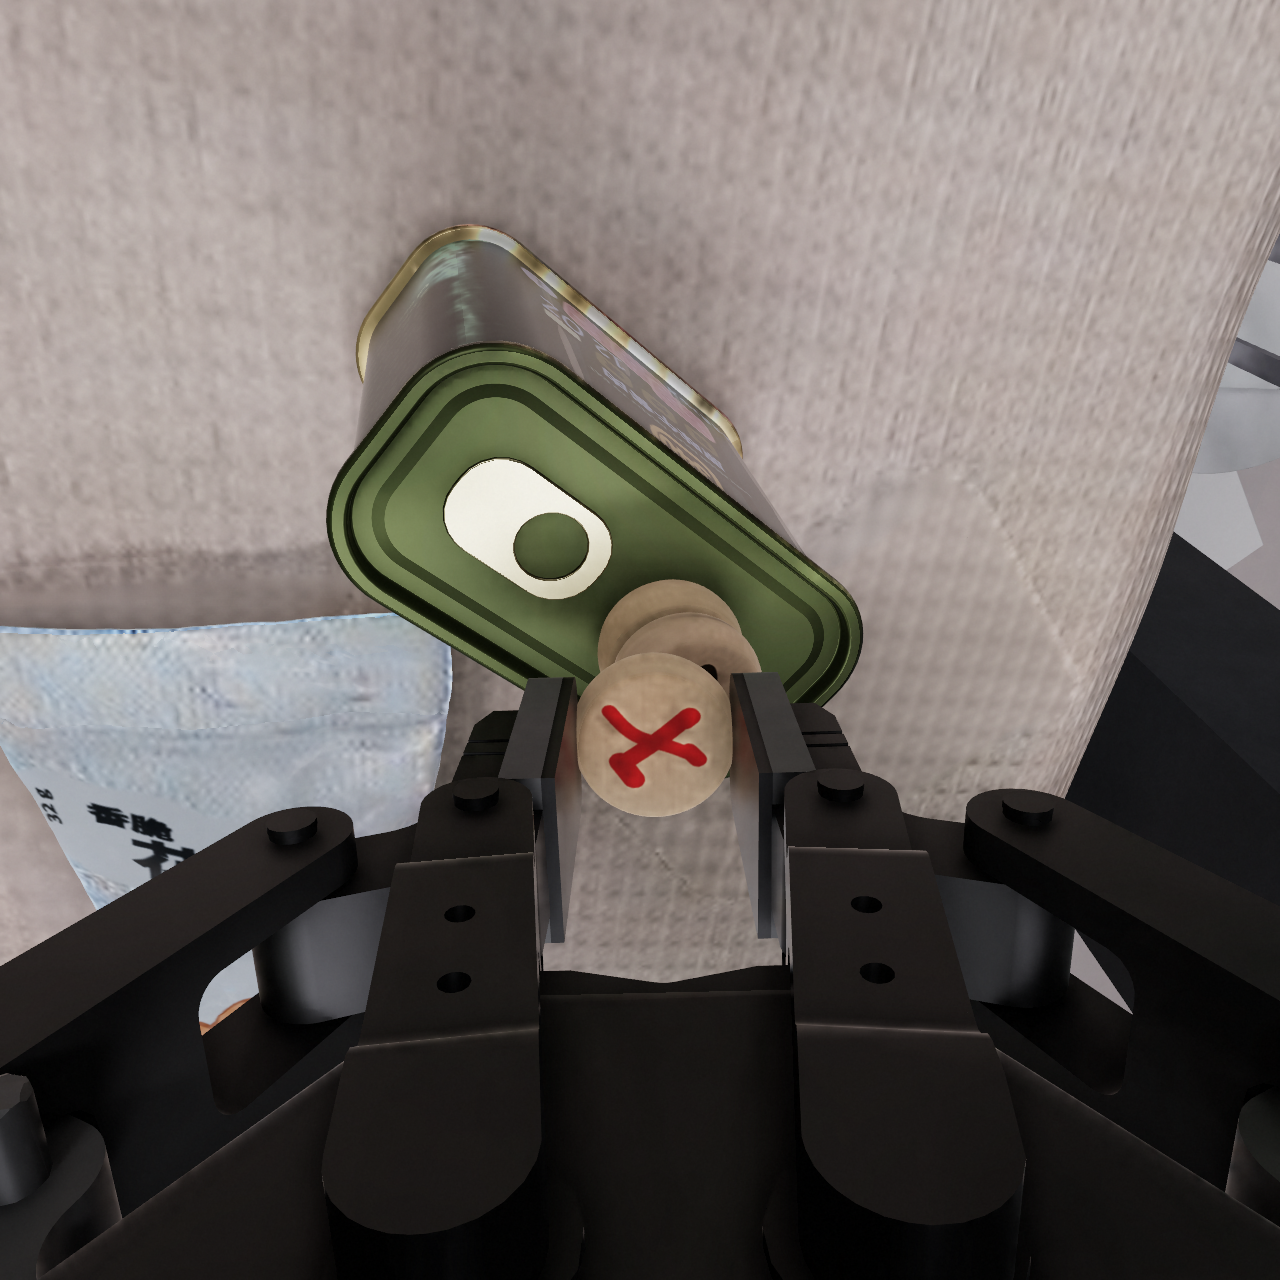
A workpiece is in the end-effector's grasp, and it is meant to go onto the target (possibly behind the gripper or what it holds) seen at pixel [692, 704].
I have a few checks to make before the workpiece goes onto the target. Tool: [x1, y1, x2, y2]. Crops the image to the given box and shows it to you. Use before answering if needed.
[420, 540, 860, 980]
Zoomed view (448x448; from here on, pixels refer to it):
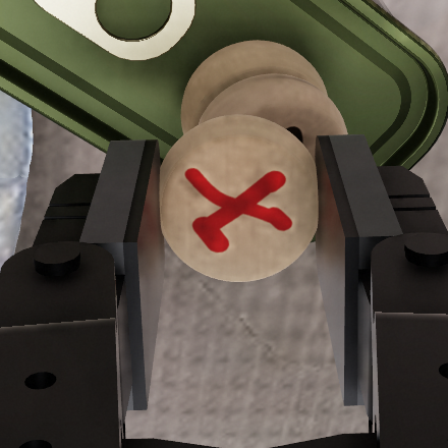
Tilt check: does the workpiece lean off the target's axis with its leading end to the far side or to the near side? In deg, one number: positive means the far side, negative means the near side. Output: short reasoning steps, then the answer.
If it were straight, the workpiece would be seen about 37° from end-on
It's seen about 21° from end-on
Its rear end leans 37 - 21 = 16° to the near side, so its leading end points to the far side
Answer: 16
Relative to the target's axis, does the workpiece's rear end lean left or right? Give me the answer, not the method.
Left
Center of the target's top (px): (277, 167)
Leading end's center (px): (238, 185)
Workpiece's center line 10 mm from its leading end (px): (238, 211)
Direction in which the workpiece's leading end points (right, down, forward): [0.00, -0.29, 0.96]
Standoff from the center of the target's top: 3.4 mm
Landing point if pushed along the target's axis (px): (234, 172)
